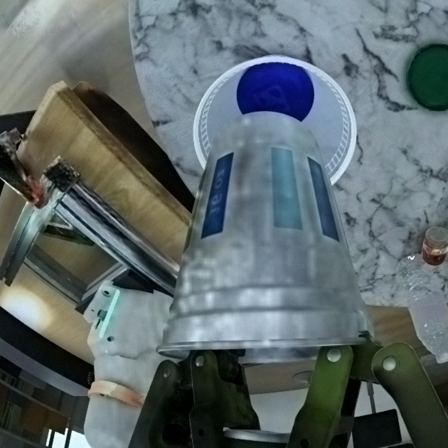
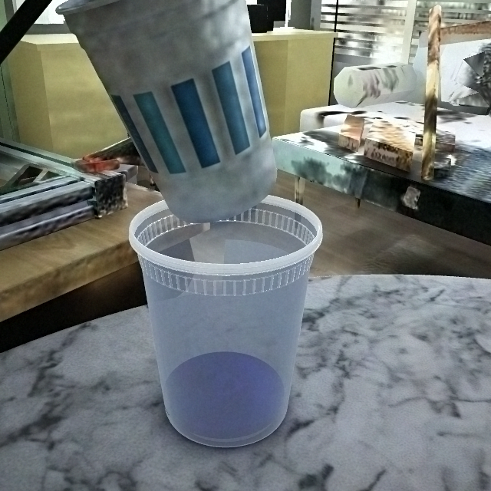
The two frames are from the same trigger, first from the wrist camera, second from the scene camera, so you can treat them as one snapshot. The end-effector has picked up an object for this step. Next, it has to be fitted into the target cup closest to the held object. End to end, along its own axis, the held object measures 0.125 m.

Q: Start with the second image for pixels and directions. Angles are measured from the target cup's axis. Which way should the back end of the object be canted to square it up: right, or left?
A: It should be canted right.
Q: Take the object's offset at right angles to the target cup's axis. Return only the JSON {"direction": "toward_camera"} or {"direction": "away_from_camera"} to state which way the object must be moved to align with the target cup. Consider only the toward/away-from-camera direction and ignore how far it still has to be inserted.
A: {"direction": "toward_camera"}
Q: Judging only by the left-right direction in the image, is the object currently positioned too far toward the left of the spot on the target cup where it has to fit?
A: Yes
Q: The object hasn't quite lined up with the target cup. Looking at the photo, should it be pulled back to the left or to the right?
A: It should be pulled back to the right.
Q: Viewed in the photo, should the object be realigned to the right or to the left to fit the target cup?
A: Right
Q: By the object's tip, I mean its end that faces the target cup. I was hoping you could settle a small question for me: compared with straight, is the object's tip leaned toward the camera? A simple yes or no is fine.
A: No
